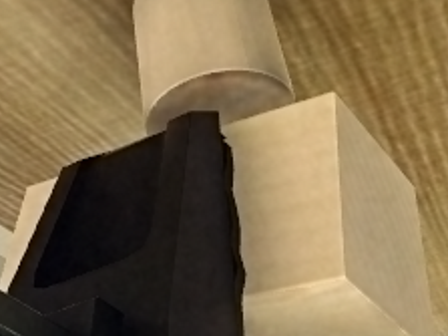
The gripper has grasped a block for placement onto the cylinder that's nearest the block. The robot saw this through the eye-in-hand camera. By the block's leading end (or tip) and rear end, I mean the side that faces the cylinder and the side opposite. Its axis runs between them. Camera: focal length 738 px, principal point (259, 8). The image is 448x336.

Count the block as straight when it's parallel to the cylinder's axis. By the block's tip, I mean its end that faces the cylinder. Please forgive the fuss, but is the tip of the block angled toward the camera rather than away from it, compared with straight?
No
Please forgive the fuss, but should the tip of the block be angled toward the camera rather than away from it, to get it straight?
Yes
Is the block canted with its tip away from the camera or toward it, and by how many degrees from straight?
Tip away from the camera, 2°
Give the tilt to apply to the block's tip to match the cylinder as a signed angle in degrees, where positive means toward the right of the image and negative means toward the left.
-14°
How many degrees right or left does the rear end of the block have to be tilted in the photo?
14° right.
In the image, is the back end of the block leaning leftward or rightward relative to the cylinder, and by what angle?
Leftward, 14°
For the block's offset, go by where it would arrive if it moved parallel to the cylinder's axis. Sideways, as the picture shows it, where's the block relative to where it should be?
Too far left
